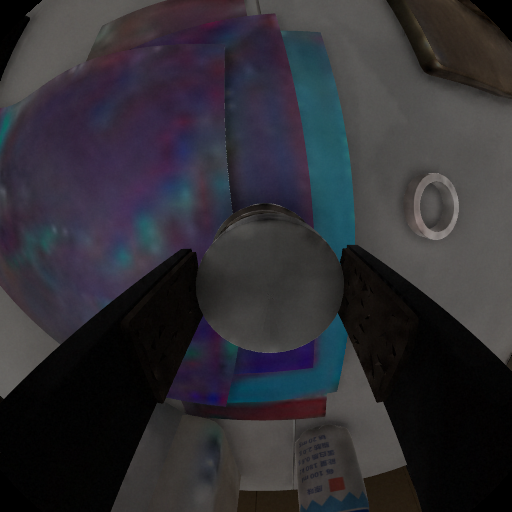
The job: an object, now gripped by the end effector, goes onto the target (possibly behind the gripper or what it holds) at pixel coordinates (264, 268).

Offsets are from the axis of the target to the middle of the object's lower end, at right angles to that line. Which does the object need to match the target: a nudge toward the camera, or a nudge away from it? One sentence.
It needs a nudge toward the camera.
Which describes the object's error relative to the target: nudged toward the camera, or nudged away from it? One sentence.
It's nudged away from the camera.
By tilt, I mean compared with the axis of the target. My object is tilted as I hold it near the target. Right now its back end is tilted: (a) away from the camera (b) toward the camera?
a
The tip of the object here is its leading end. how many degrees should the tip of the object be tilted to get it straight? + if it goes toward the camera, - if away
-4°
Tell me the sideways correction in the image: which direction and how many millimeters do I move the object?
Left, 2.2 mm
